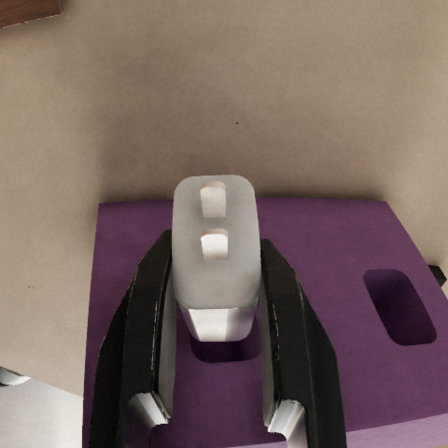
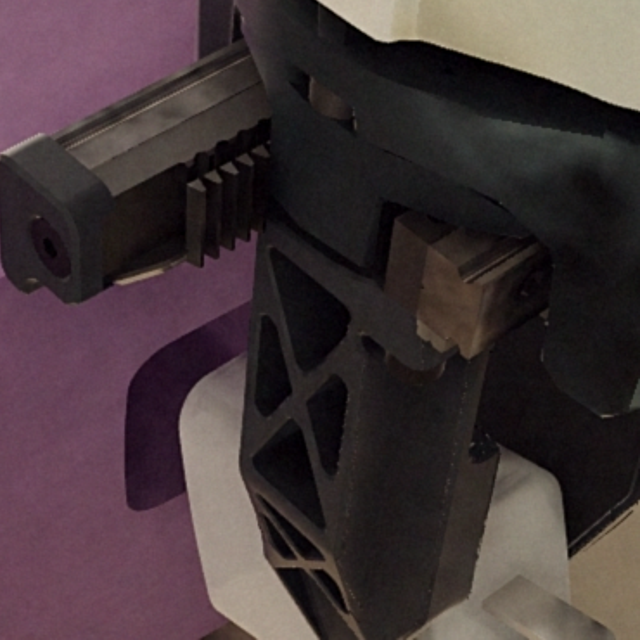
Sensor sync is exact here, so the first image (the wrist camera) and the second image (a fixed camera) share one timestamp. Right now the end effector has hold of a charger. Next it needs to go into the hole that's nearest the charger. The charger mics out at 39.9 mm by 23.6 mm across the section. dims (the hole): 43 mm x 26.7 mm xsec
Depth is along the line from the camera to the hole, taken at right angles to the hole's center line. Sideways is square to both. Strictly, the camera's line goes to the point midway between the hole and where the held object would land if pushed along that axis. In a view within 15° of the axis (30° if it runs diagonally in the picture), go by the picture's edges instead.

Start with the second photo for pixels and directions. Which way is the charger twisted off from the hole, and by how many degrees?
Clockwise, 6°
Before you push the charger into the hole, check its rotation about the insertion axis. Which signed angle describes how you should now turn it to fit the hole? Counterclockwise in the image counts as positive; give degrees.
+6°
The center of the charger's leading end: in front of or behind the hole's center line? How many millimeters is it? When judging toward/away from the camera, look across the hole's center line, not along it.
Behind, 4.1 mm
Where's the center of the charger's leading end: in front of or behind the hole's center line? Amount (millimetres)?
Behind, 4.1 mm
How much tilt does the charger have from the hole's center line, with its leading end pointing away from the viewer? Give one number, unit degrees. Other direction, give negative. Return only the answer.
+20
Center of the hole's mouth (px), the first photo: [221, 314]
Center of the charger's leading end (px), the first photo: [219, 288]
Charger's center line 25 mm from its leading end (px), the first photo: [217, 263]
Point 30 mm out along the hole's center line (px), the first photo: [229, 256]
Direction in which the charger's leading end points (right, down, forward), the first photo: [0.09, 0.24, 0.97]
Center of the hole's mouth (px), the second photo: [208, 405]
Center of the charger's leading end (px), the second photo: [257, 473]
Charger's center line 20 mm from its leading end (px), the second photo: [360, 539]
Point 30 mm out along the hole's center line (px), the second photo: [336, 578]
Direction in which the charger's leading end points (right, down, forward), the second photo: [-0.60, -0.36, 0.72]
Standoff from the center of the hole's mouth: 10.4 mm
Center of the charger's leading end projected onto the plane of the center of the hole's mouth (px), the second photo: [214, 416]
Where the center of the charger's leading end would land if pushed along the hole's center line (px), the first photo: [216, 306]
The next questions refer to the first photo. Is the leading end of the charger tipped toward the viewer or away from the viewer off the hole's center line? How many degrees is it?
Away, 25°
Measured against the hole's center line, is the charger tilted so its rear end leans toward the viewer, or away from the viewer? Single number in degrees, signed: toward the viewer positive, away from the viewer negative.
+25
